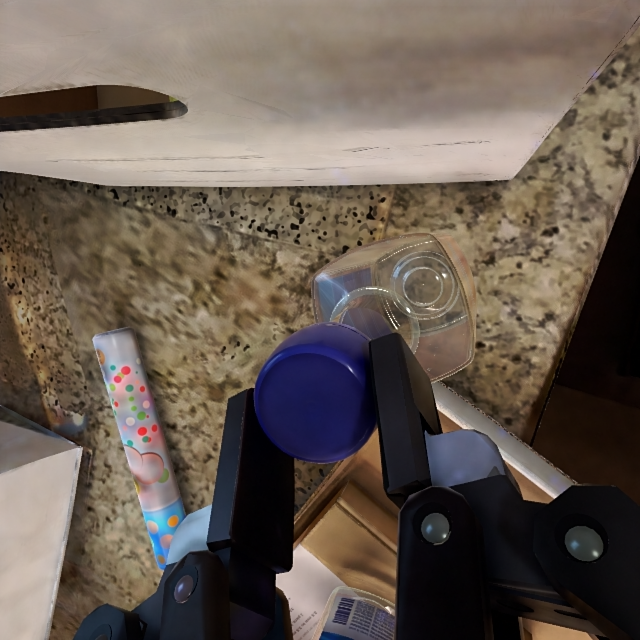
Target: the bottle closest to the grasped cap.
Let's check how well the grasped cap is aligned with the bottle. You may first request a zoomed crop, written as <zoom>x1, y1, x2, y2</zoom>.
<zoom>220, 260, 440, 480</zoom>
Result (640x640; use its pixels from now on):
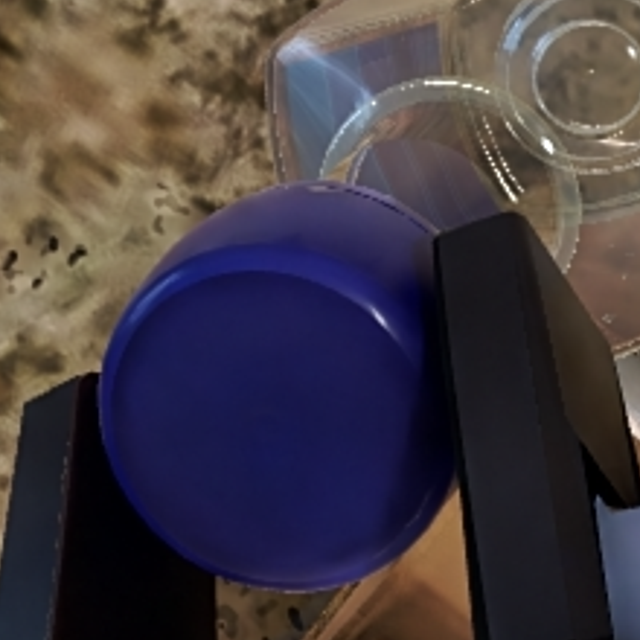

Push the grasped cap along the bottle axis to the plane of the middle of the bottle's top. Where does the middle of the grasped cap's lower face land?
[391, 274]

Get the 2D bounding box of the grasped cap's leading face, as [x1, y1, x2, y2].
[173, 177, 490, 485]

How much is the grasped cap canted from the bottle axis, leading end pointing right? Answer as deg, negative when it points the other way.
-5

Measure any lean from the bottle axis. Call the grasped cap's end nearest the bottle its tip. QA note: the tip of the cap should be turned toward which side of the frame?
Right

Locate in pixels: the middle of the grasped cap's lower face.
[327, 335]

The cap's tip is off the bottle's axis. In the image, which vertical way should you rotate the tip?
Down

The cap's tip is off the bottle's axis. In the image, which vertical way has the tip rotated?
Up

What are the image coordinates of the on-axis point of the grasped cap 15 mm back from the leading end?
[288, 397]

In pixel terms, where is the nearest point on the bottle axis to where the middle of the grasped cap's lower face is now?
[344, 299]

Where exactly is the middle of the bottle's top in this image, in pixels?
[407, 243]
